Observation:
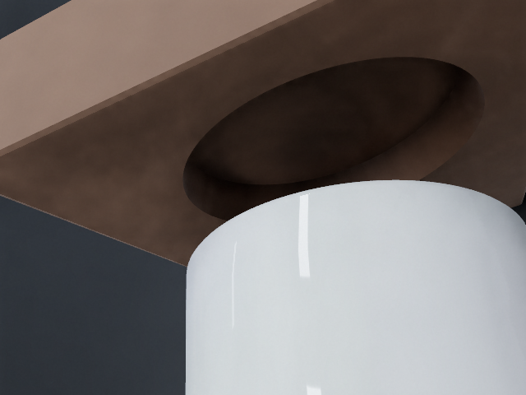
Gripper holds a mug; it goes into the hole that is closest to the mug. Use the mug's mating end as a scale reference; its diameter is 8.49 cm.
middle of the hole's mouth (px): x=332, y=162
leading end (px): x=351, y=273
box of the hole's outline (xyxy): [182, 57, 484, 224]
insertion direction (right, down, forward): [-0.21, -0.89, 0.41]
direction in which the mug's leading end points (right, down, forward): [-0.04, -0.83, 0.56]
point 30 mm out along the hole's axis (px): x=362, y=259
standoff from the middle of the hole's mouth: 32.8 mm
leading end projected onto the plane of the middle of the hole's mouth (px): x=318, y=165
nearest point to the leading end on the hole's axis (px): x=366, y=269
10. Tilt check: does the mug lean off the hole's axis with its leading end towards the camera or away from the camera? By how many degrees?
away, 11 deg
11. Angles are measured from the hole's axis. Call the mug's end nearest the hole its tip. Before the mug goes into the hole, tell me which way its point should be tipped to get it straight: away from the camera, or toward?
Toward
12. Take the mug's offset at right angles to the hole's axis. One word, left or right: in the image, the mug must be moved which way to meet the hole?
right
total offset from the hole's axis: 4.0 mm
